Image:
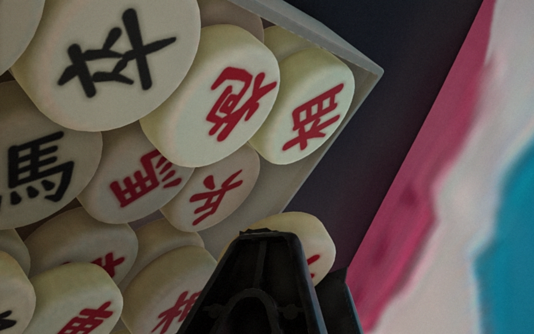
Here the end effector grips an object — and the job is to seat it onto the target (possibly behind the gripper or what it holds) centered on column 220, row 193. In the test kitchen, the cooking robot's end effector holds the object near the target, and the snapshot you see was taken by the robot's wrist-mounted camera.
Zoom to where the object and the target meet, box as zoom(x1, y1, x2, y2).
zoom(130, 70, 360, 300)
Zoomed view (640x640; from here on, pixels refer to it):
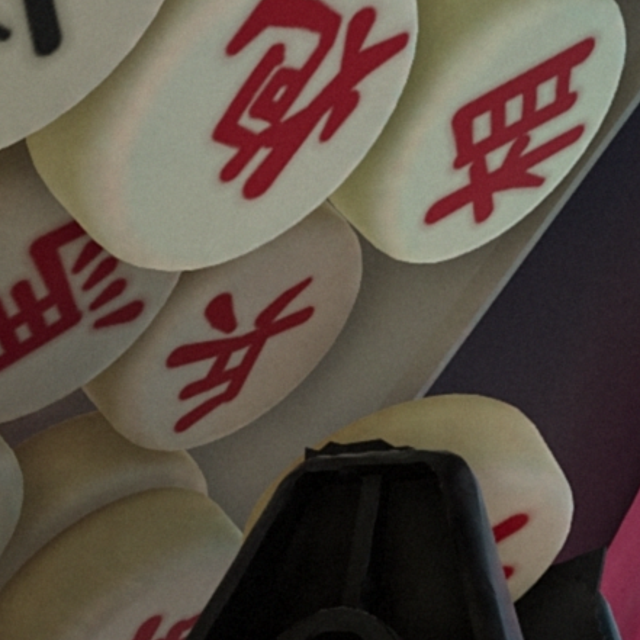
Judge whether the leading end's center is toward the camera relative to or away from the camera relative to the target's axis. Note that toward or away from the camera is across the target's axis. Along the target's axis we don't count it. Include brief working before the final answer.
Leading end at (385, 492), target at (251, 345)
Gap along the axis ≈ 17.2 mm
Pushed straight on, it lands at (260, 356)
Its miss has a component of 14.5 px away from the camera
Scale that way ≈ 5.55 px/mm
Offset = 14.5 / 5.55 = 2.6 mm
So: away
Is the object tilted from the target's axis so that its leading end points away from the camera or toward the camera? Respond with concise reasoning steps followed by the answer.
If it were straight, the object would be seen about 68° from end-on
It's seen about 60° from end-on
Its tail end leans 68 - 60 = 8° toward the camera, so its leading end points away from the camera
So: away
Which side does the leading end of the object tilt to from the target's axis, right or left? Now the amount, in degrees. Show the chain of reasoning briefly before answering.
Leading end at (385, 492)
10 mm back along its center line: (435, 591)
If it were straight, that would be at (465, 578)
The difference has a component of 30.7 px left
At about 12.77 px/mm, that's 30.7 / 12.77 = 2.4 mm
Its tail end leans asin(2.4 / 10) = 14° that way, so its leading end points right
So: right, 14 degrees
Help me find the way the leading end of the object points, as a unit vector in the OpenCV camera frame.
[-0.39, -0.70, 0.60]
